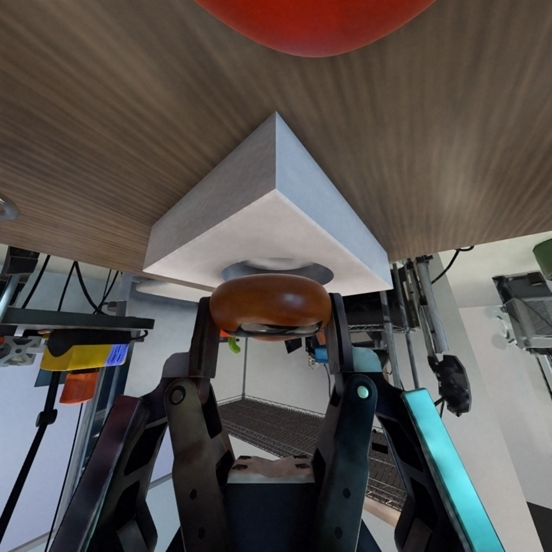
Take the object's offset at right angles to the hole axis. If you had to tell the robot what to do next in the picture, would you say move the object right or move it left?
I'd say move it right.
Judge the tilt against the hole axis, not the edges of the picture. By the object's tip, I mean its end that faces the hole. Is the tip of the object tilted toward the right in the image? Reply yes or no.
no
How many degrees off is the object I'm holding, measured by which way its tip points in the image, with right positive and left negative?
-2°
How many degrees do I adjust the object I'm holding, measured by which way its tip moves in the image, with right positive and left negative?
2°
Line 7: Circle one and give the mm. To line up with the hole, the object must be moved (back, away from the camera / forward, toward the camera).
Back, away from the camera, 5.6 mm
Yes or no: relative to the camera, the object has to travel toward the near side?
No
